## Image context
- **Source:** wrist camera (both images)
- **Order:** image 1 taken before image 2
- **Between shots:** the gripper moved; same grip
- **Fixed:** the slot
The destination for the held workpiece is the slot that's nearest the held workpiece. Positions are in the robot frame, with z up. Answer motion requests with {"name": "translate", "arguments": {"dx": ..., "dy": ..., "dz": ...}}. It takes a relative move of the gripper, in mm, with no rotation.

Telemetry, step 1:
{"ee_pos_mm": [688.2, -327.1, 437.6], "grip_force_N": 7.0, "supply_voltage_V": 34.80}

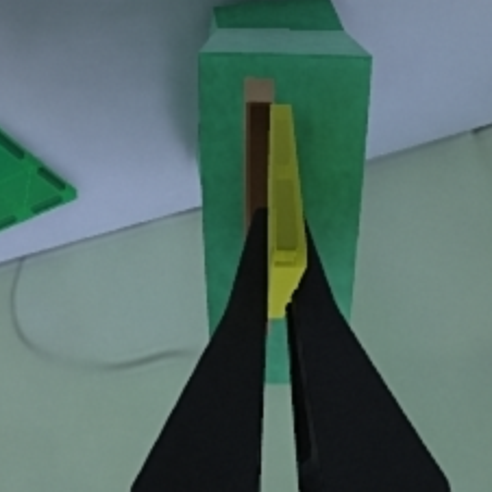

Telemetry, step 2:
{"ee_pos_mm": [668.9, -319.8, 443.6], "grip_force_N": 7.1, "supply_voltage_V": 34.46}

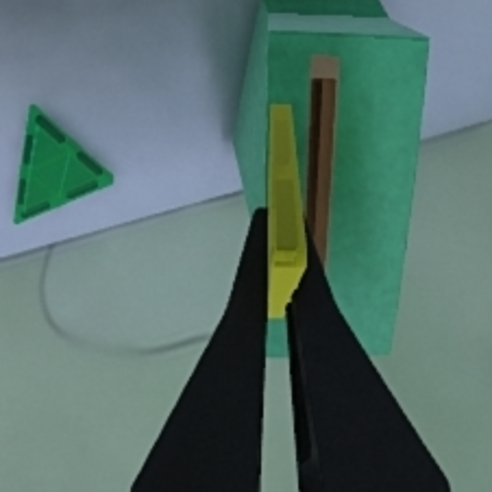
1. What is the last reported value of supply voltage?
34.46 V
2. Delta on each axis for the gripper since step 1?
[-19.3, 7.3, 6.0]
